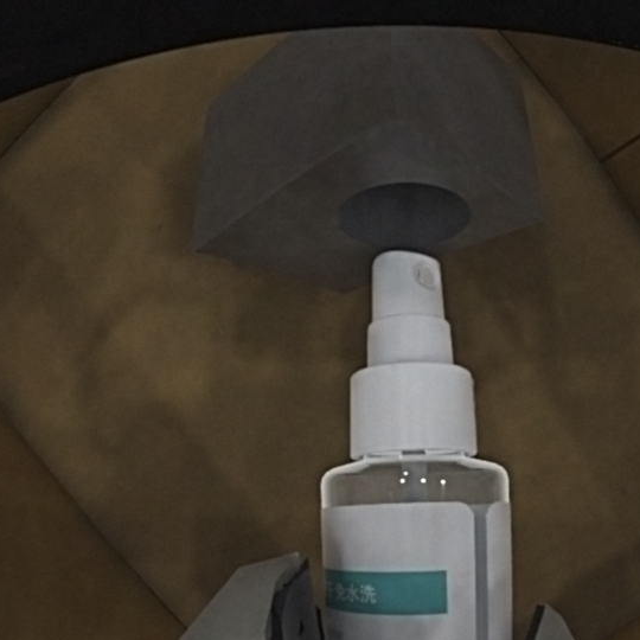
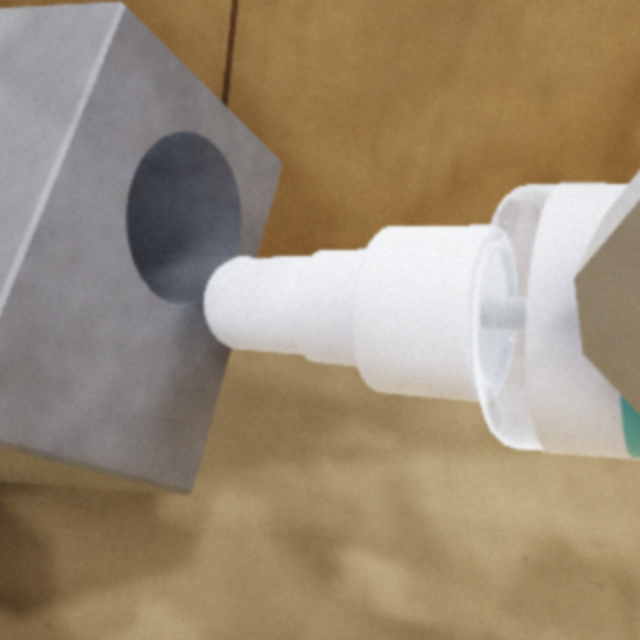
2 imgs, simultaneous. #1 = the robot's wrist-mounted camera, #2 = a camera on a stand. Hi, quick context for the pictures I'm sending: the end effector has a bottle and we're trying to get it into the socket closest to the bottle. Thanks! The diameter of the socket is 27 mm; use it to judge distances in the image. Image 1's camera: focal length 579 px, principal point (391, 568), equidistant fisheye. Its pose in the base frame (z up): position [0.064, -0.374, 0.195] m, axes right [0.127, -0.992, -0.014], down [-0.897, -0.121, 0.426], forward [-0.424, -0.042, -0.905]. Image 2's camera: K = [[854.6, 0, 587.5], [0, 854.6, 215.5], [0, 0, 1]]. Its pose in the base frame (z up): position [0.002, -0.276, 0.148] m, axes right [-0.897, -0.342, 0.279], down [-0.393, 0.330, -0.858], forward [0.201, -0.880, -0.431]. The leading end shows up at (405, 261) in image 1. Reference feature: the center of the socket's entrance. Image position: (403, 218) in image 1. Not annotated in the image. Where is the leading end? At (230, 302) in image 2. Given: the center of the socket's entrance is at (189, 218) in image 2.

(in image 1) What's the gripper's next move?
Move the bottle 14.8 mm to the near side. Then guide it straight in.
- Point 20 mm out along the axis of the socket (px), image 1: (407, 305)
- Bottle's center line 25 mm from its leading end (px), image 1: (410, 366)
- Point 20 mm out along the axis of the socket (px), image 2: (306, 218)
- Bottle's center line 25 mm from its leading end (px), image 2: (374, 308)
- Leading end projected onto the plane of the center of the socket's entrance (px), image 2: (213, 301)
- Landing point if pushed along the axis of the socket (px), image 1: (405, 250)

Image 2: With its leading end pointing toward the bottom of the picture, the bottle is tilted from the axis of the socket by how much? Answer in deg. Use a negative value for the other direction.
-1
